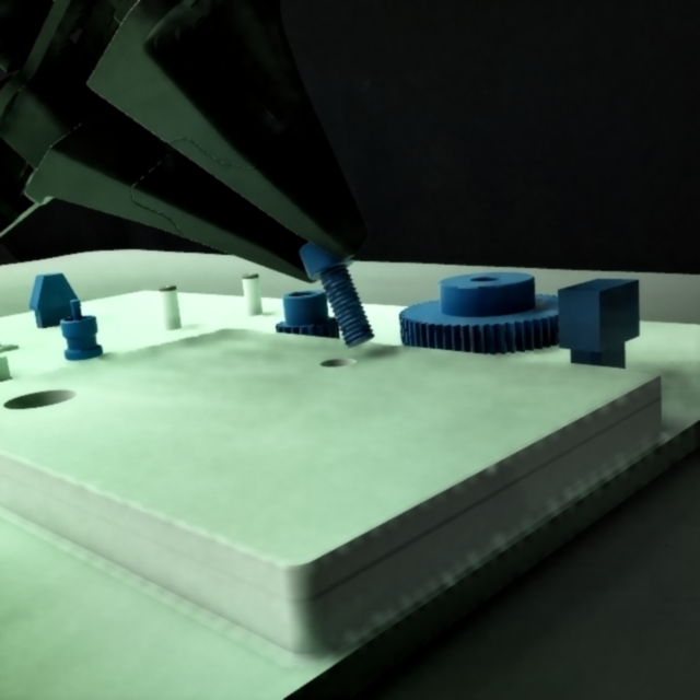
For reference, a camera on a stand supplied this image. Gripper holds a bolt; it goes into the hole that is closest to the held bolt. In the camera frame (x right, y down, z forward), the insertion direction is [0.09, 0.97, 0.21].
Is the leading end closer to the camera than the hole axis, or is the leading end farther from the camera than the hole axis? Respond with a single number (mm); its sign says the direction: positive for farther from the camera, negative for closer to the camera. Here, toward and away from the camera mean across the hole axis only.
4.7
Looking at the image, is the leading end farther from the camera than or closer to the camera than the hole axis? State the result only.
farther
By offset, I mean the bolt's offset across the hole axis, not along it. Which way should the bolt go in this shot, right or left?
It should go left.
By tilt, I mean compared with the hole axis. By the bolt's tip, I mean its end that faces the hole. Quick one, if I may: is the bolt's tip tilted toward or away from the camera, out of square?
Toward
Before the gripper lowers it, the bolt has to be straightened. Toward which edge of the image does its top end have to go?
Right
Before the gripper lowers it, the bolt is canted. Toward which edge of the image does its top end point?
Left
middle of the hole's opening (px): x=338, y=362
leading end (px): x=361, y=342
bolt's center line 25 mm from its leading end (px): x=325, y=254
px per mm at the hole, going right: 3.9
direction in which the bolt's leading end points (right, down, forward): [0.37, 0.92, -0.11]
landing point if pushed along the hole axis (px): x=362, y=356
